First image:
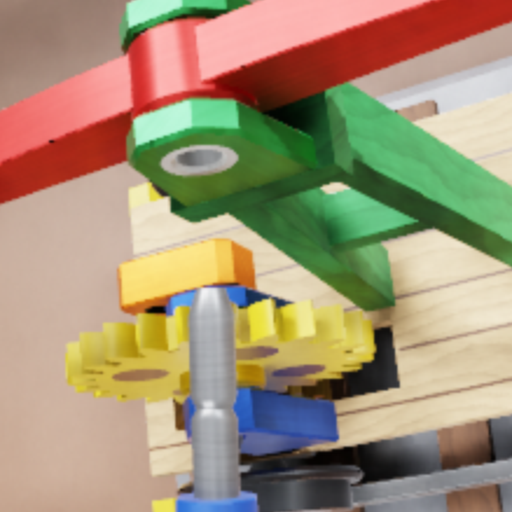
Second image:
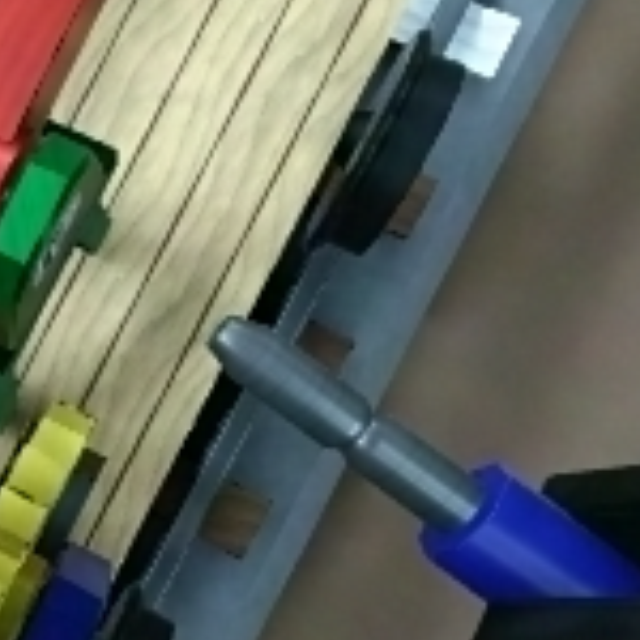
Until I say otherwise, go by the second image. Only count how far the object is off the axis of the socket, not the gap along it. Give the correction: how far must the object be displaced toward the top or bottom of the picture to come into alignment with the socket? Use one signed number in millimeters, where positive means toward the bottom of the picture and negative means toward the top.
-1.2 mm

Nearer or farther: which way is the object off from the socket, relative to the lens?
Farther

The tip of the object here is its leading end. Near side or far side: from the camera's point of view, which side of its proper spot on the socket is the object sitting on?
Far side

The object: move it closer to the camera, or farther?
Closer

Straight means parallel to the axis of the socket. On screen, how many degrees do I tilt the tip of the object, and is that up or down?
11°, down

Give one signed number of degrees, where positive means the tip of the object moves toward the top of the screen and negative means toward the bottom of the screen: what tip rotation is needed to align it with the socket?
-11

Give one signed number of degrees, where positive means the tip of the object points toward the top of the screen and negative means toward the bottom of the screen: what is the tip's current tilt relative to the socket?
11

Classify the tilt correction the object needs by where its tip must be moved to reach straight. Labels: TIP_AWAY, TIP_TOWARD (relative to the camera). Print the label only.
TIP_AWAY

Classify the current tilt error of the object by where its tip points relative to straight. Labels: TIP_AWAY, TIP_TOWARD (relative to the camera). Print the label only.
TIP_TOWARD
